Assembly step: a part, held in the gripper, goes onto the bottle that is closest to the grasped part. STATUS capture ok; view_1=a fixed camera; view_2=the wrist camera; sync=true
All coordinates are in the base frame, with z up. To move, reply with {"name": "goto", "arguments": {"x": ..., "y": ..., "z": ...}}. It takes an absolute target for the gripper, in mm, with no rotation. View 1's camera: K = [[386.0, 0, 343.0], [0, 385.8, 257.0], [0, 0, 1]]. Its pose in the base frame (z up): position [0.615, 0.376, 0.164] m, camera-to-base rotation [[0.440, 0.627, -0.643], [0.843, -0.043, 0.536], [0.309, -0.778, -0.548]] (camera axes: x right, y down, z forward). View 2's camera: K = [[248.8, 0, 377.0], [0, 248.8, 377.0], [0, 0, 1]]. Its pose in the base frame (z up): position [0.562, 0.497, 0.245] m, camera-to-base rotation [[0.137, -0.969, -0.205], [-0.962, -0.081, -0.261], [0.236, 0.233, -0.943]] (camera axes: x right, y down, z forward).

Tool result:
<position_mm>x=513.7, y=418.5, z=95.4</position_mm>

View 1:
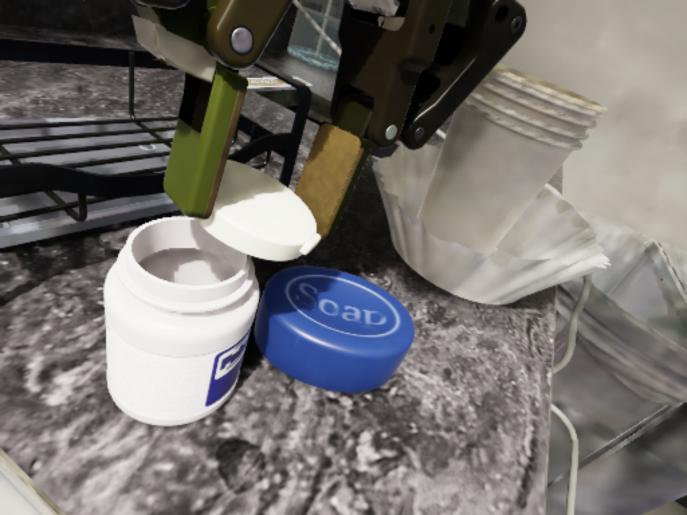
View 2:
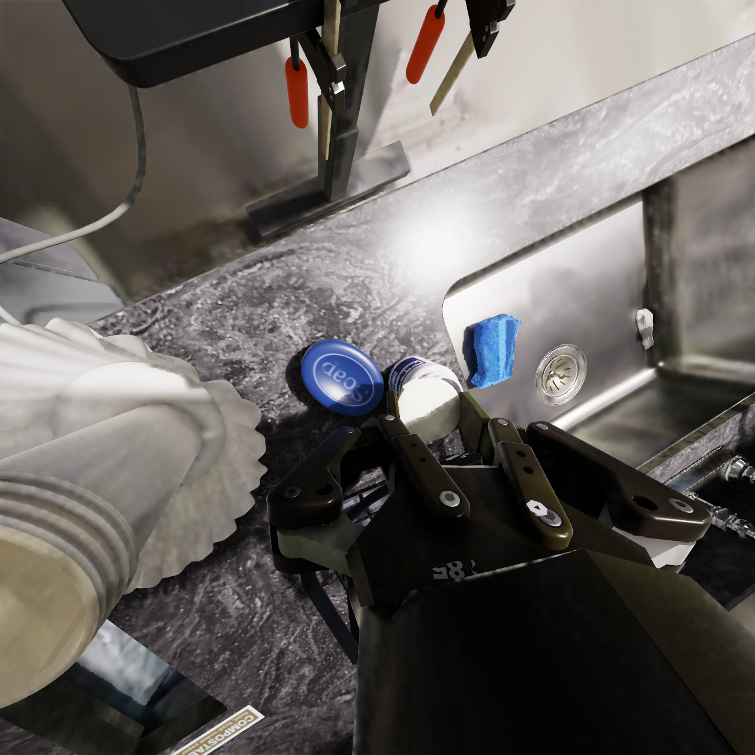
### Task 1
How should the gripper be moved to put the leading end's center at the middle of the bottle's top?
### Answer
{"name": "goto", "arguments": {"x": 515.9, "y": 401.5, "z": 84.1}}
